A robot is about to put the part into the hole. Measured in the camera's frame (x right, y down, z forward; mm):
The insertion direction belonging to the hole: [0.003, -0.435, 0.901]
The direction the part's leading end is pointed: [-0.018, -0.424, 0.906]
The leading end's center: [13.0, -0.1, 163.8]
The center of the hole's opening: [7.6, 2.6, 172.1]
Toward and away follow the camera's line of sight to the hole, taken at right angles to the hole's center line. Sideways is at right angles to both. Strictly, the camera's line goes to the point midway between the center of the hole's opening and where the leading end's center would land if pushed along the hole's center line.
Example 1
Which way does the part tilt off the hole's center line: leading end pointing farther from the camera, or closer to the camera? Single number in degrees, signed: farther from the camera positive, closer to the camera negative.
1

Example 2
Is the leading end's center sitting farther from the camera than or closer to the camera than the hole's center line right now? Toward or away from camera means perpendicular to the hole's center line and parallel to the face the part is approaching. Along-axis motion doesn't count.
Closer

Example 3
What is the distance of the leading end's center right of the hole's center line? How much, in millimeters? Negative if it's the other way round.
6.2

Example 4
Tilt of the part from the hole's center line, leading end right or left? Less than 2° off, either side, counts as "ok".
ok
